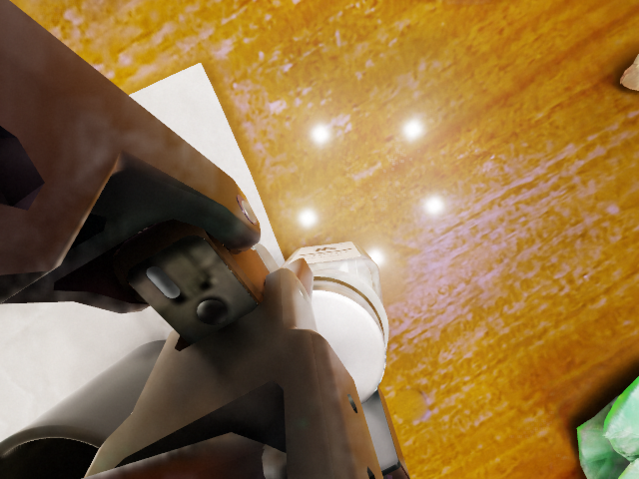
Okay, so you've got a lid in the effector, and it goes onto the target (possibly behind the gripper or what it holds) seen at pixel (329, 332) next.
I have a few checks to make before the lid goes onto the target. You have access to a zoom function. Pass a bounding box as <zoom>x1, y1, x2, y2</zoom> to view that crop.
<zoom>170, 229, 420, 479</zoom>
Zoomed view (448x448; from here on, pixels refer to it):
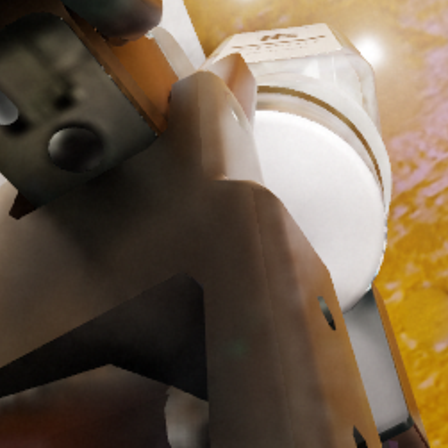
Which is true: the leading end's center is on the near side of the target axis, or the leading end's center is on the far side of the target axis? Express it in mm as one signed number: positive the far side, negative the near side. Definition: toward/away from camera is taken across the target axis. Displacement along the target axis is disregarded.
1.8
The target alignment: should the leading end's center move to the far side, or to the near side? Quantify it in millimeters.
1.8 mm to the near side
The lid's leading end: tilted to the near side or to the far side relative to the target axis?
Near side
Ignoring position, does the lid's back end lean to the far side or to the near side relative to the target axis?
Far side
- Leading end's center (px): (265, 198)
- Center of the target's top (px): (286, 186)
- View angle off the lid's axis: 25°
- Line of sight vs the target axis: 19°
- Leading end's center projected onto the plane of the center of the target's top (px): (265, 194)
